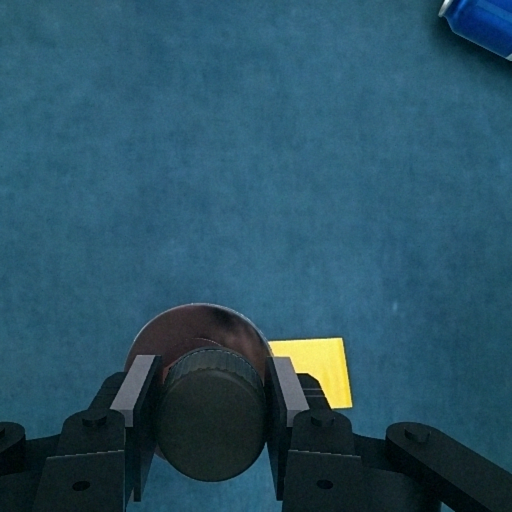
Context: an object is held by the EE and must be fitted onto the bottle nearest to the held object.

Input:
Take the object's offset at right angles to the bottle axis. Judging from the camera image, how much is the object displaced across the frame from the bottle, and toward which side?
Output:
5 mm toward the right

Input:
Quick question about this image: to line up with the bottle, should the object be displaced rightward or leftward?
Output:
It should be displaced leftward.

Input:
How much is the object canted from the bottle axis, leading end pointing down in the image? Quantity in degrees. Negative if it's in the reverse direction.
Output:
-17.4

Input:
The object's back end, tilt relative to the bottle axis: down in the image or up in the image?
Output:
Down

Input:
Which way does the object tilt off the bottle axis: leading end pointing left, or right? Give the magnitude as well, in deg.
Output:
1.4° right

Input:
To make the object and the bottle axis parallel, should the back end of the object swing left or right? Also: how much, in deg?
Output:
1.4° right

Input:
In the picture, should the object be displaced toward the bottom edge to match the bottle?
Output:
No

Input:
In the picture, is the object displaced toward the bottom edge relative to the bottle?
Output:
Yes

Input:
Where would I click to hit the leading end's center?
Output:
(213, 398)

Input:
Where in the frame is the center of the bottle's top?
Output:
(195, 389)

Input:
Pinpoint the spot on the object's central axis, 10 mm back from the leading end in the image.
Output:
(212, 412)

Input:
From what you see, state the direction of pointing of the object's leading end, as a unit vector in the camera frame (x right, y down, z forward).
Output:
[-0.05, -0.11, 0.99]

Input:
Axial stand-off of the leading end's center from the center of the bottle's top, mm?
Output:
Unclear from nearly end-on: roughly 0 to 12 mm. A look from the side would settle it.

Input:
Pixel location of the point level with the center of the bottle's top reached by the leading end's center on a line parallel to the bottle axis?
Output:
(213, 397)

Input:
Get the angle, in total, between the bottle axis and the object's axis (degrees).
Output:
17.5
